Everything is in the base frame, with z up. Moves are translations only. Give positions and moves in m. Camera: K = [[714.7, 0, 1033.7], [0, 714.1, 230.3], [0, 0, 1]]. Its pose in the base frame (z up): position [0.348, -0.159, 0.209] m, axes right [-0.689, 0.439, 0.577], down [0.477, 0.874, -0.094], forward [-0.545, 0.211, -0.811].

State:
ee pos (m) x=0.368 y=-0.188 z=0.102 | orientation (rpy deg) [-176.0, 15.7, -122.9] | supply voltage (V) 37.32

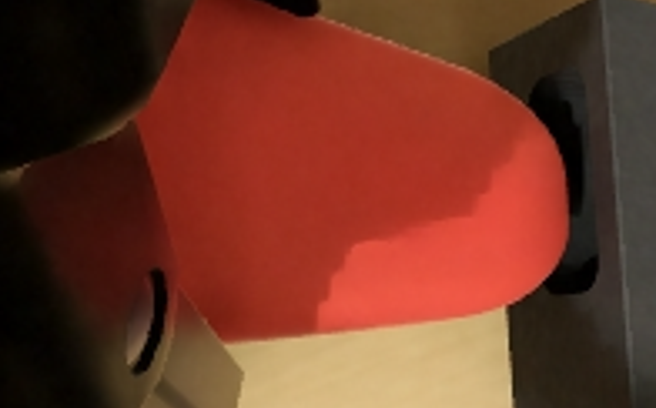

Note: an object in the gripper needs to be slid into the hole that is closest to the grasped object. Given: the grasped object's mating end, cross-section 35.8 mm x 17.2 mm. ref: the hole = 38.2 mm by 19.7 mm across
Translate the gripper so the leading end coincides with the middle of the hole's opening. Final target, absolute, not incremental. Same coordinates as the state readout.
x=0.363 y=-0.190 z=0.099
